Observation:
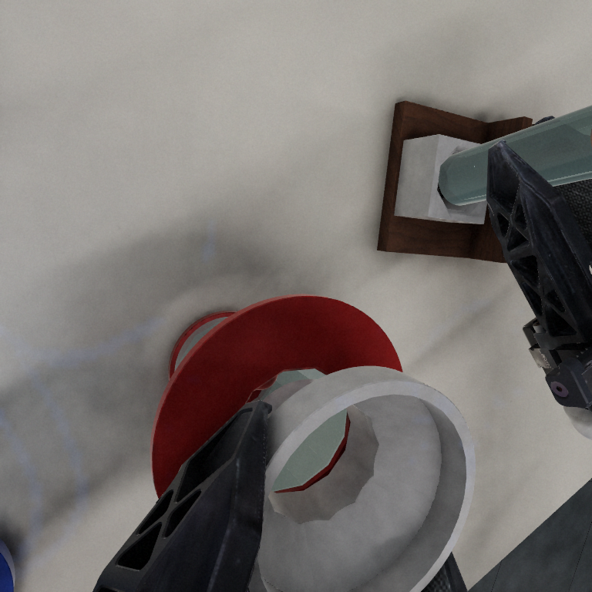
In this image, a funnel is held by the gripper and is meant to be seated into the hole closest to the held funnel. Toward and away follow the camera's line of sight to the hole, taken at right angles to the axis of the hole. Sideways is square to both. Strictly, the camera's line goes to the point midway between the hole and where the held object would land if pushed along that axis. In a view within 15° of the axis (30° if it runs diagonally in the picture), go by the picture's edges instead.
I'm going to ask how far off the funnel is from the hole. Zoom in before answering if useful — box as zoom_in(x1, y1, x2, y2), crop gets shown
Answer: zoom_in(90, 290, 370, 570)
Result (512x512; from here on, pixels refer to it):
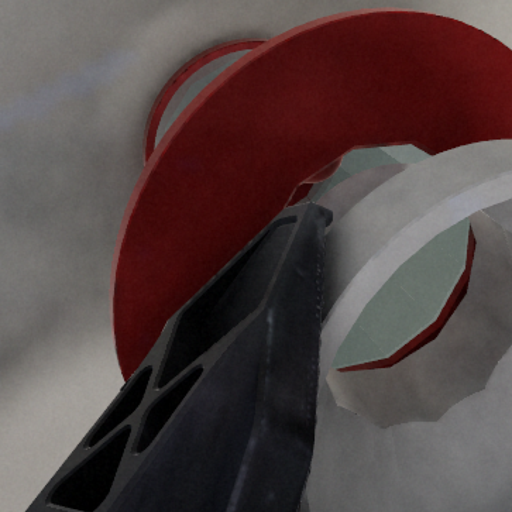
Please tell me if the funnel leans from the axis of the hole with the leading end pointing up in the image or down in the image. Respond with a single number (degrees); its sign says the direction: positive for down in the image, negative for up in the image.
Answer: -1
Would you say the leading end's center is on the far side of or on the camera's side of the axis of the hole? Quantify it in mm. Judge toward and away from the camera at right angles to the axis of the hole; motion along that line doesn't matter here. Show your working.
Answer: Leading end at (383, 271), hole at (376, 264)
Gap along the axis ≈ 7.5 mm
Pushed straight in, it lands at (363, 252)
Its miss has a component of 17.1 px towards the camera
Scale that way ≈ 4.63 px/mm
Offset = 17.1 / 4.63 = 3.7 mm
So: camera's side, 3.7 mm
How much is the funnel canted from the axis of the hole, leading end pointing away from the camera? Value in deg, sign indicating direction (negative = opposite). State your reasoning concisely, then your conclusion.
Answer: Leading end at (383, 271)
30 mm back along its center line: (479, 369)
If it were straight, that would be at (484, 368)
The difference has a component of 3.1 px towards the camera
At about 5.38 px/mm, that's 3.1 / 5.38 = 0.6 mm
Its back end leans asin(0.6 / 30) = 1° that way, so its leading end points away from the camera
So: 1
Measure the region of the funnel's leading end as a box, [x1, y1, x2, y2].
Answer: [272, 160, 482, 379]
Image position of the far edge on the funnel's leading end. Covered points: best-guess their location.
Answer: (447, 333)
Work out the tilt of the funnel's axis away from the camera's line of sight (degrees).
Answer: 37°
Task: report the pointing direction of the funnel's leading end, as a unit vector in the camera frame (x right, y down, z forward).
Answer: [-0.43, -0.17, 0.89]
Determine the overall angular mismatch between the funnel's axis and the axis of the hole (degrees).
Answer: 1°
